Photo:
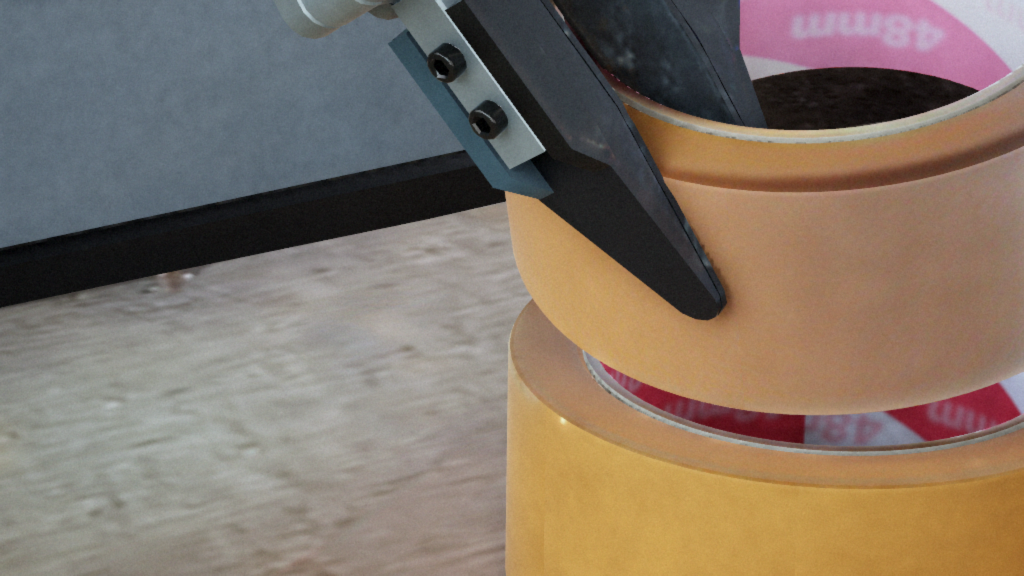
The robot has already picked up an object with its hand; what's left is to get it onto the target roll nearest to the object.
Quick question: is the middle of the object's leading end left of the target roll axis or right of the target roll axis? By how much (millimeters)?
Left, 0.1 mm

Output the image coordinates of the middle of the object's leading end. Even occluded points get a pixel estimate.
(834, 204)

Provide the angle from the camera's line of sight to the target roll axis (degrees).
66°

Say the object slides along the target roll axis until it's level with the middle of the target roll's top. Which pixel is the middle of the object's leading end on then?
(827, 343)

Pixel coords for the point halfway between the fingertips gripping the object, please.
(752, 279)

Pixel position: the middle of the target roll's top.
(827, 344)

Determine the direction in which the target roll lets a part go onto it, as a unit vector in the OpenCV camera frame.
[-0.01, 0.92, 0.39]

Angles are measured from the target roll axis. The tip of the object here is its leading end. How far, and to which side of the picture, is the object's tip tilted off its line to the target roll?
5° to the right

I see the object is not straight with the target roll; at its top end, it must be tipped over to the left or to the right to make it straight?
It must be tipped to the right.

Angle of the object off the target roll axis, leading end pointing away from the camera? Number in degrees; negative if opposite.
17
